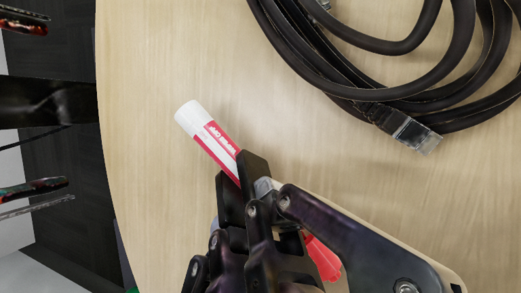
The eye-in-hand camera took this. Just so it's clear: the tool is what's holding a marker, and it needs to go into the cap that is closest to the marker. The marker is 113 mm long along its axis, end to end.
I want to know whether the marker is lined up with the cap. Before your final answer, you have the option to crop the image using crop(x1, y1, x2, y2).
crop(270, 190, 370, 290)
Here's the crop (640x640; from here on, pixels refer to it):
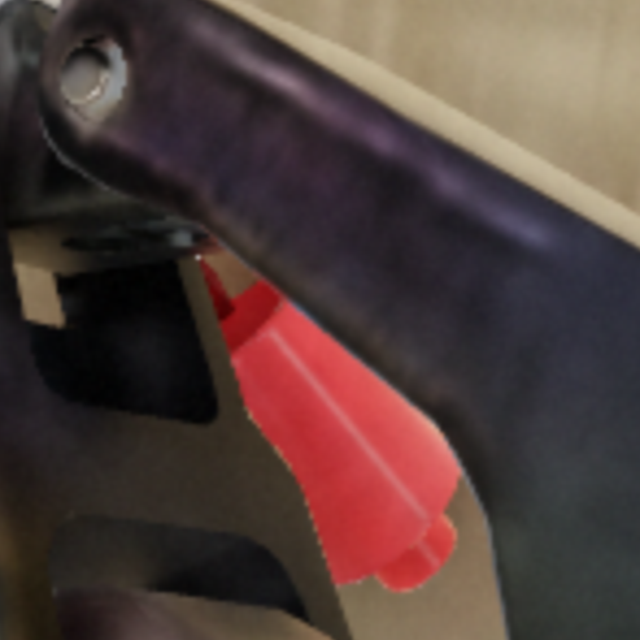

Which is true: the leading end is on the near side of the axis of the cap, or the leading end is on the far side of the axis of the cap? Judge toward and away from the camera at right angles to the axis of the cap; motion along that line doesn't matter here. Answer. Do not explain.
near side

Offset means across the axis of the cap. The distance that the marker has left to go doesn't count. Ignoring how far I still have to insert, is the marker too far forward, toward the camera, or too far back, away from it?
It's too far forward.

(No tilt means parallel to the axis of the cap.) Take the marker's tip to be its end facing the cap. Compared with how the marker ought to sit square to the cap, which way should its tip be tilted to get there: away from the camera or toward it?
Toward it
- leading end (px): (225,312)
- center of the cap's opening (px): (234,325)
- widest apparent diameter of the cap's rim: 137 px
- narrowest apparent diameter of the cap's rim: 39 px
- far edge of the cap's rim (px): (222,311)
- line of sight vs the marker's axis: 66°
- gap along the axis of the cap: 2 mm
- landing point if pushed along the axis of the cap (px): (240,330)
